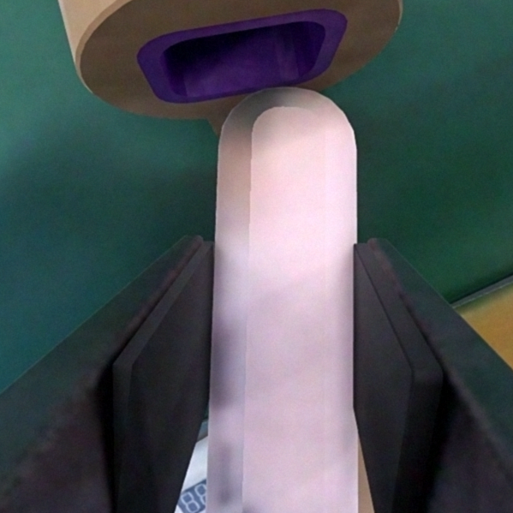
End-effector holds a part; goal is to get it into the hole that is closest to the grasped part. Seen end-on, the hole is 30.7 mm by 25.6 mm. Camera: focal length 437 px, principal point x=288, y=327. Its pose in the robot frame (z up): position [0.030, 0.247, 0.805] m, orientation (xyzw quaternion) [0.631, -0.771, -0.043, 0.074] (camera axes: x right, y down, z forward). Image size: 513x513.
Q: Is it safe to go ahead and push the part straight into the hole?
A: Not yet. Swing the part's tail end 11° right and 17° away from the camera, pivoting on its leading end. Move the part 7.3 mm left and 16.9 mm toward the camera. Then push it straight in.

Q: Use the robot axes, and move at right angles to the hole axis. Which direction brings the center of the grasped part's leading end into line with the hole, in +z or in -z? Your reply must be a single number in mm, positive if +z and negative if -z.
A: +16.2

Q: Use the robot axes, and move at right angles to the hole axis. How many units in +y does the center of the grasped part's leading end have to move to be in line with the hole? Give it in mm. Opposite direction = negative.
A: +8.7

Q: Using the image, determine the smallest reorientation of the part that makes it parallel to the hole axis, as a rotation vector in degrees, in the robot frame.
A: [0, -16, 13]

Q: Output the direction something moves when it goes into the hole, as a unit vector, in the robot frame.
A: [1.00, 0.00, 0.00]

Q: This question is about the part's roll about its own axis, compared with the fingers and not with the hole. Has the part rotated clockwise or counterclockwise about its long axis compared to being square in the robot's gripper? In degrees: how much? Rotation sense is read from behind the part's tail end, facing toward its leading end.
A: 3° clockwise

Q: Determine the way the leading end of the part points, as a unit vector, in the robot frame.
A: [0.94, -0.22, -0.28]
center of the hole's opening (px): x=243, y=63
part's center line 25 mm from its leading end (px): x=285, y=211
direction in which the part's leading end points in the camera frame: [0.02, -0.99, 0.12]
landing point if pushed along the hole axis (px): x=283, y=87
